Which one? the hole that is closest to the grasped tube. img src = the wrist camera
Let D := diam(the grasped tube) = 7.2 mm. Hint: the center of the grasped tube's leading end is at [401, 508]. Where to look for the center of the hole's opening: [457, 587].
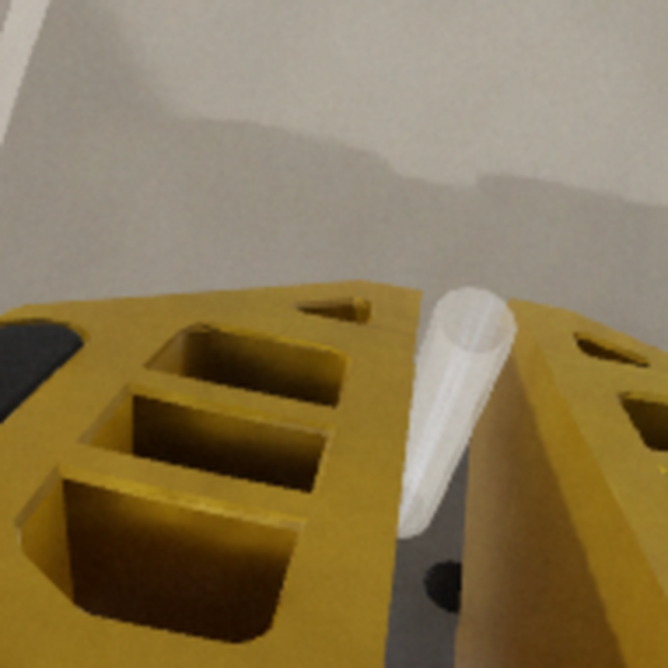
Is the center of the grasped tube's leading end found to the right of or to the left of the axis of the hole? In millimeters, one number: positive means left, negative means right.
9.4
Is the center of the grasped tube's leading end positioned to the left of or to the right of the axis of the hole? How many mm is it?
left, 9.4 mm
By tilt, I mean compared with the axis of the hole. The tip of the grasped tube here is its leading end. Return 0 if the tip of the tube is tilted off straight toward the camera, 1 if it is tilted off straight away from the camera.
1
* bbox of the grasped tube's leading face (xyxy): [369, 479, 432, 537]
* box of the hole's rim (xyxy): [423, 561, 490, 614]
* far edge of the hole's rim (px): [465, 563]
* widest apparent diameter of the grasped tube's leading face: 64 px
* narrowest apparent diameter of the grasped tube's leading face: 57 px
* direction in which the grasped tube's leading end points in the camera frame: [-0.23, 0.59, 0.77]
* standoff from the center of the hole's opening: 11.9 mm
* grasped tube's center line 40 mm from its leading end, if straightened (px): [504, 208]
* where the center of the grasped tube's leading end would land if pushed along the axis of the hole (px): [378, 573]
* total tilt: 23 degrees
